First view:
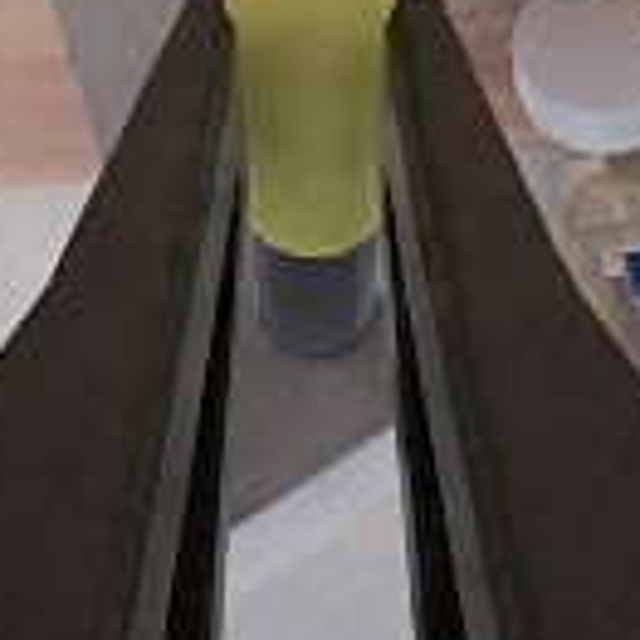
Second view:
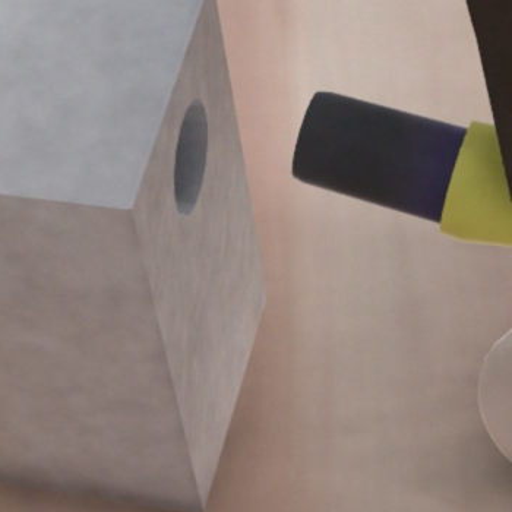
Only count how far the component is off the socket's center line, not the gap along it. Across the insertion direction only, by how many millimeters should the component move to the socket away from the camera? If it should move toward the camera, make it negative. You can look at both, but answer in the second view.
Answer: +3 mm
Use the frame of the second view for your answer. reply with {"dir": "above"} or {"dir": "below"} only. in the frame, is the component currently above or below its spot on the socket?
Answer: {"dir": "above"}
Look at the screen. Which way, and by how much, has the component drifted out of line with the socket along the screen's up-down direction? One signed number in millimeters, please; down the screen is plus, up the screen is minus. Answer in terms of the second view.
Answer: -5 mm
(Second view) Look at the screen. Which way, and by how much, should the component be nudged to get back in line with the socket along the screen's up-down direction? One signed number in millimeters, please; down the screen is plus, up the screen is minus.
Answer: +5 mm
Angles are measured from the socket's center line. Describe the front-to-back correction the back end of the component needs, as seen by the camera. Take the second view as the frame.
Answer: Leaning toward the camera
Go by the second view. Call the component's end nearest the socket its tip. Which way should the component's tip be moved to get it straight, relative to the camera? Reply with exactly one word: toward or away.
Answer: away
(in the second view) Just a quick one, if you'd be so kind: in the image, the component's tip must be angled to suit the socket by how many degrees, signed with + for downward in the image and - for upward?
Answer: +9°
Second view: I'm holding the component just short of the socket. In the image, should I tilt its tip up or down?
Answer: Down
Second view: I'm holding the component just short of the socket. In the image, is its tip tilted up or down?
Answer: Up
